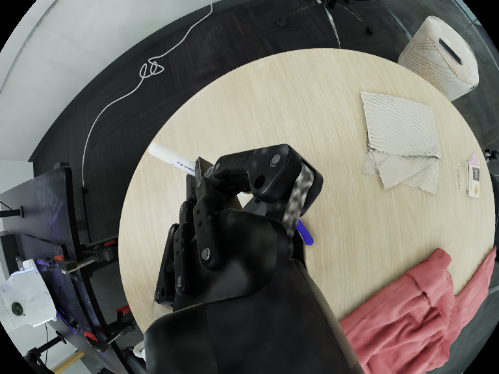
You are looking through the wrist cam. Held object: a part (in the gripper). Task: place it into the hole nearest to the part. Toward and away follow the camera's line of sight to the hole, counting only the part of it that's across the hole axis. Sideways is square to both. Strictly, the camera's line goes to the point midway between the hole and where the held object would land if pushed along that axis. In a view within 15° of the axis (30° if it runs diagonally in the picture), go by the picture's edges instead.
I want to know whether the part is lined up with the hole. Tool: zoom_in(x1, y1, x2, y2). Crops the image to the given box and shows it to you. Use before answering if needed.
zoom_in(200, 150, 300, 250)
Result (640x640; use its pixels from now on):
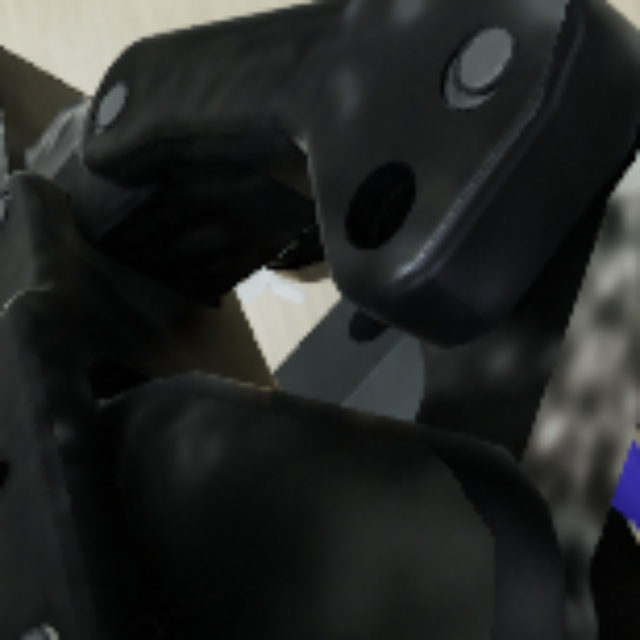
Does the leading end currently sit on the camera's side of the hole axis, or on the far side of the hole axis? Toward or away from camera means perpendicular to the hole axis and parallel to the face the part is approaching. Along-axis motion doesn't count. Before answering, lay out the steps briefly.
Leading end at [304, 298], hole at [376, 313]
Gap along the axis ≈ 20.2 mm
Pushed straight in, it lands at [385, 375]
Its miss has a component of 48.5 px towards the camera
Scale that way ≈ 3.05 px/mm
Offset = 48.5 / 3.05 = 15.9 mm
=> camera's side
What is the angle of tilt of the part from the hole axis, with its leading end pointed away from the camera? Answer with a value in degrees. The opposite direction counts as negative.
11
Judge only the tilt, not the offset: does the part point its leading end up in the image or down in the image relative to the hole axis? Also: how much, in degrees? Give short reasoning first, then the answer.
Leading end at [304, 298]
10 mm back along its center line: [255, 274]
If it were straight, that would be at [261, 257]
The difference has a component of 15.3 px down in the image
At about 6.67 px/mm, that's 15.3 / 6.67 = 2.3 mm
Its rear end leans asin(2.3 / 10) = 13° that way, so its leading end points up in the image
=> 13° up
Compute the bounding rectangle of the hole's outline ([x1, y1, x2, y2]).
[348, 284, 405, 343]
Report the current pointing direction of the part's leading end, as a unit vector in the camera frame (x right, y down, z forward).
[0.72, 0.39, 0.58]
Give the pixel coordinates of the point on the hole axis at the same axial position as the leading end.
[301, 239]
